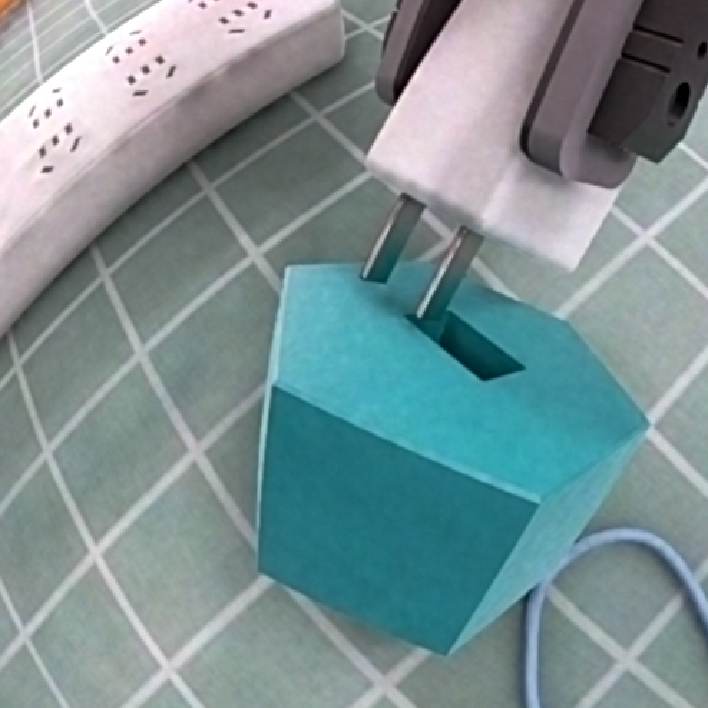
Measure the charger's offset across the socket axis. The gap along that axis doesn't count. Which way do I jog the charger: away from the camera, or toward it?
toward
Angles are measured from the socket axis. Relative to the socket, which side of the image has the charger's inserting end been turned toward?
Left
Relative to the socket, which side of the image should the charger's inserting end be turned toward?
Right
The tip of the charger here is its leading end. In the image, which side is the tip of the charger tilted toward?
Left
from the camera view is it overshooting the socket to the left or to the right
to the left
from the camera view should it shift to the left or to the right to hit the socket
to the right
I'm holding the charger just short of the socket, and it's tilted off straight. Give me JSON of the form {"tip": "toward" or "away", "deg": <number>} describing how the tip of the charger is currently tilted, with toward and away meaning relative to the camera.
{"tip": "toward", "deg": 11.9}
